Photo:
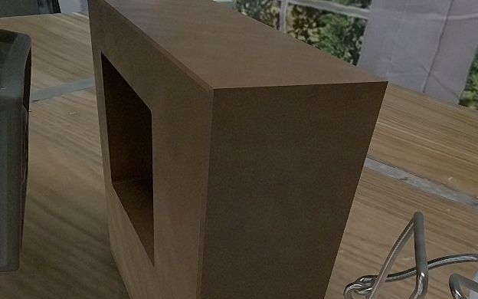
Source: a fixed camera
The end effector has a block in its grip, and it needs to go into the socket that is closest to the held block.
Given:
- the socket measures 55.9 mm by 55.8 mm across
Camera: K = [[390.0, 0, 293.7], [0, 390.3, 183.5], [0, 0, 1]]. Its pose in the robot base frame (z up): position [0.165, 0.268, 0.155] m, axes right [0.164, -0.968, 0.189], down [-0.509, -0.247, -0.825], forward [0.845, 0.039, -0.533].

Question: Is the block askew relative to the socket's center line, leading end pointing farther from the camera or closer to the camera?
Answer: closer

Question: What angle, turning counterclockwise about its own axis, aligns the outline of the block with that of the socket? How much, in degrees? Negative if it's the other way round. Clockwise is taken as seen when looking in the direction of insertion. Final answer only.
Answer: 1.4

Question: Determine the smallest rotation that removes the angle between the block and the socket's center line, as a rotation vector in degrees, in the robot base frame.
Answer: [-7, -6, 8]

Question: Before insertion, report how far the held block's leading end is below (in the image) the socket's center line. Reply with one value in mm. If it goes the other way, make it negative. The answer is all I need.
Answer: -7.0

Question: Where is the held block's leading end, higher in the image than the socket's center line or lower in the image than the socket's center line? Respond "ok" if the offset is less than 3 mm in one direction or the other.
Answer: higher

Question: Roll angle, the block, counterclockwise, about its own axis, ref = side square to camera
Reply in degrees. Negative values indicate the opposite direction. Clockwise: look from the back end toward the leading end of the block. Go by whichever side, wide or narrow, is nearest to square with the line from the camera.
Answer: -27.9

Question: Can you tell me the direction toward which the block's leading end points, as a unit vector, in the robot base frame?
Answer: [0.58, -0.80, -0.16]

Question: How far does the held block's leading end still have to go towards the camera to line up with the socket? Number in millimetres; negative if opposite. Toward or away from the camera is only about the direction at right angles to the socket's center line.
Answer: 4.2

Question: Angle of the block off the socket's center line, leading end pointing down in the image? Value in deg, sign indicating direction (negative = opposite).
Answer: 11.9
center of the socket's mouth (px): x=126, y=156
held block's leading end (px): x=26, y=146
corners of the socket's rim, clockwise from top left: x=100, y=50, x=151, y=111, x=154, y=269, x=111, y=184
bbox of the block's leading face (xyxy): [20, 34, 32, 273]
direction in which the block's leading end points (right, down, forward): [0.84, 0.03, 0.54]
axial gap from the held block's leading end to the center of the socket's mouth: 27.3 mm
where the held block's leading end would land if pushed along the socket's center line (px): x=120, y=136
